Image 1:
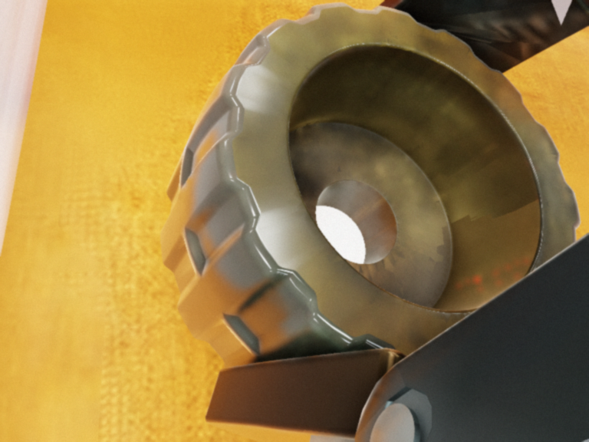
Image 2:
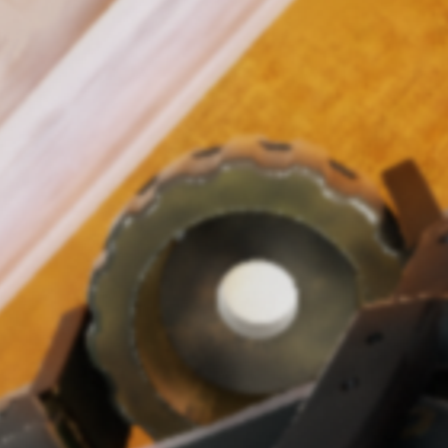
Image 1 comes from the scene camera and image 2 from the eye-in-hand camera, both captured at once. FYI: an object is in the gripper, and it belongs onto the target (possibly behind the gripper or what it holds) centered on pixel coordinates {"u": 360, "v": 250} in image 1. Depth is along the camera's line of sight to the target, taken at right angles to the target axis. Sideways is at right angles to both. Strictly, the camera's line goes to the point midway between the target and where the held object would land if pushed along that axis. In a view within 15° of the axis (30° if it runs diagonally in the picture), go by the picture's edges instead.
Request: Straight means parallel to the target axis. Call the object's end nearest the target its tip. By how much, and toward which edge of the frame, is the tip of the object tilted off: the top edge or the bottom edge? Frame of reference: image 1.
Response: 2° toward the top edge

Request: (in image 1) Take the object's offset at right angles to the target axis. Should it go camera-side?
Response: No.

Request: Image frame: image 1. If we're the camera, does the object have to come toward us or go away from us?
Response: away from us

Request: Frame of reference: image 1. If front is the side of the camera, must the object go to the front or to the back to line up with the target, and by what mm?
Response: To the back, 7.4 mm.
